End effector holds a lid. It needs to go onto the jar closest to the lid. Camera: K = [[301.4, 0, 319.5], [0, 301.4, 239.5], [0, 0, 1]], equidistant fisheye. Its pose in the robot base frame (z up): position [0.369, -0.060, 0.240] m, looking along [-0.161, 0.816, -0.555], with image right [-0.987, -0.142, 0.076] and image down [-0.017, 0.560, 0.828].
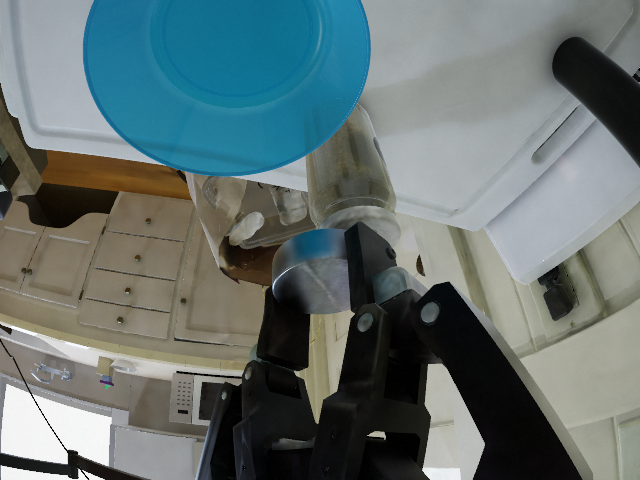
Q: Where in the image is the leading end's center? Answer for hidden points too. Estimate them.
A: (324, 262)
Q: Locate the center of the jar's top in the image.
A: (359, 242)
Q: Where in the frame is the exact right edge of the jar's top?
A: (401, 236)
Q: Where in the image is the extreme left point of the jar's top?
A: (316, 248)
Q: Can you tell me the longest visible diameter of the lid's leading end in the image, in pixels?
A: 103
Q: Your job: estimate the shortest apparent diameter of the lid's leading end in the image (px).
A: 62
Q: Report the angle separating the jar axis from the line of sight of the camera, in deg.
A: 58
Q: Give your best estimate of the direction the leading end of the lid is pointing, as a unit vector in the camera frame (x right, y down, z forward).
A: [-0.08, -0.76, 0.65]
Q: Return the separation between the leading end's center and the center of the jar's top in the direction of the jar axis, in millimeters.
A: 8
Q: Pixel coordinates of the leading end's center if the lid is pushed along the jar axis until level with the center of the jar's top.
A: (323, 247)
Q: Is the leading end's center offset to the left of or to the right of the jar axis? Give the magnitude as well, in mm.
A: 16 mm left
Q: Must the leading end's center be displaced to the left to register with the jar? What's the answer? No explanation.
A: no
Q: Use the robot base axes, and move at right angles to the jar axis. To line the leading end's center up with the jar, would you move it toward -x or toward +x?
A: -x
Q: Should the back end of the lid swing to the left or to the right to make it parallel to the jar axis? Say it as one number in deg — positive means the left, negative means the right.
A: 1
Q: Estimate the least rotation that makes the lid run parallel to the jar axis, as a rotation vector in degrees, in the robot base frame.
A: [-7, -1, 0]
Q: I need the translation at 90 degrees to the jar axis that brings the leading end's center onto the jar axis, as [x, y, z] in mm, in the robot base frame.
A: [-15.9, -4.0, 0.0]
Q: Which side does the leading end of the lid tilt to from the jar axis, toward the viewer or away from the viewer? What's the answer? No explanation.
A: away
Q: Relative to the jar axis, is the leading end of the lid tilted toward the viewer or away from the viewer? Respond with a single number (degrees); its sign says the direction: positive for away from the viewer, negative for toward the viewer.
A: 7
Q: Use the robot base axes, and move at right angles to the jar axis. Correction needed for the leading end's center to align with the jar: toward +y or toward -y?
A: -y
